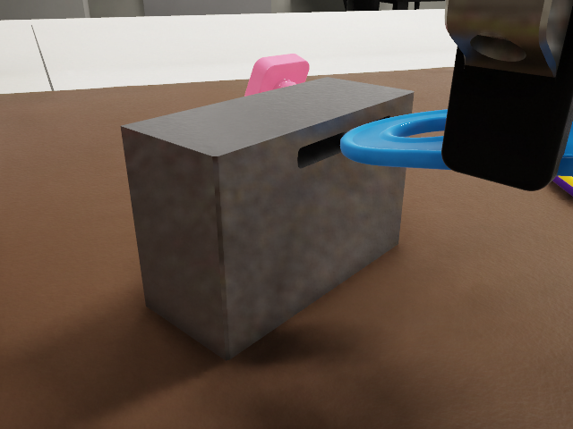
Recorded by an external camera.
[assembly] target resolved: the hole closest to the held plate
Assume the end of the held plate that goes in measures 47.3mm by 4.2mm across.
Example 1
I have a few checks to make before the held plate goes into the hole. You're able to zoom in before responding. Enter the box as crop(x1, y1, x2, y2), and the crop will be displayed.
crop(250, 0, 520, 270)
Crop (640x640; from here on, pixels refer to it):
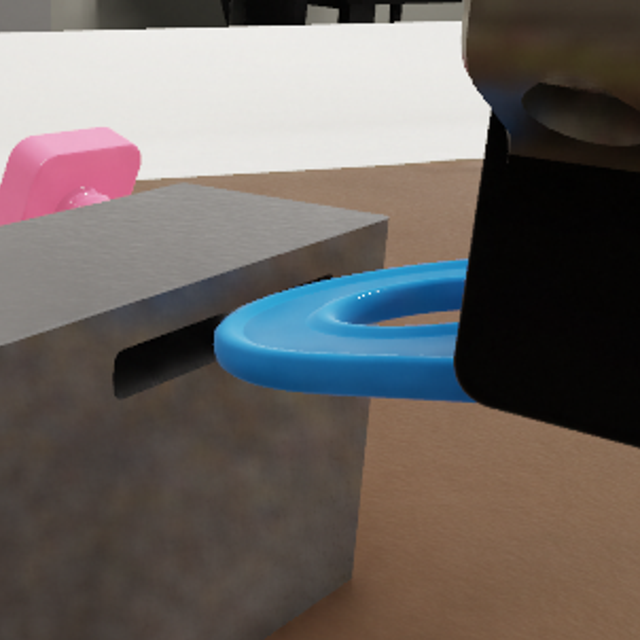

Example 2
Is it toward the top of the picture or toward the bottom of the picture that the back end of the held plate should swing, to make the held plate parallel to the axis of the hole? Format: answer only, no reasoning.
down

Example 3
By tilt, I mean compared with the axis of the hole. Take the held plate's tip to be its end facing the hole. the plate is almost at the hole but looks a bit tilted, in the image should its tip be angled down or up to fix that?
its tip should be angled up.

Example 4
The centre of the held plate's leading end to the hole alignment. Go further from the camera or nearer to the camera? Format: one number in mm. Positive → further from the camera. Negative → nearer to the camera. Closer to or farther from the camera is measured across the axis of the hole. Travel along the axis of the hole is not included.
+4

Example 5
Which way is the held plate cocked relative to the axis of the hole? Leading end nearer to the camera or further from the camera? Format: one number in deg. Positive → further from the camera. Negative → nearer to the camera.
+3

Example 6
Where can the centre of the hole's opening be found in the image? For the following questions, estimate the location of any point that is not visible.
[234, 331]

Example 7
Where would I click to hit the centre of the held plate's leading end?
[251, 316]

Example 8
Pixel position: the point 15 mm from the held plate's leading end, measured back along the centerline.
[356, 316]

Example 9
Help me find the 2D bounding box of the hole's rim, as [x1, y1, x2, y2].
[112, 271, 335, 403]

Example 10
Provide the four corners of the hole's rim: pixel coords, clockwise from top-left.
[112, 353], [335, 271], [332, 314], [112, 403]

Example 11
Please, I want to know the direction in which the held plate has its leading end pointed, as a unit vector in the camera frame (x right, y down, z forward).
[-0.74, -0.11, 0.66]

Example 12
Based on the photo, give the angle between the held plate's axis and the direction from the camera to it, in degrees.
55

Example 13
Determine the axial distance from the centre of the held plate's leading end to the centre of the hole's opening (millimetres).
5

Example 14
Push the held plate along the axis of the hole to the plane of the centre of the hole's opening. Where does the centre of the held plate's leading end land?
[221, 309]

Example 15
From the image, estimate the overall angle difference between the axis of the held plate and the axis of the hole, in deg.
11
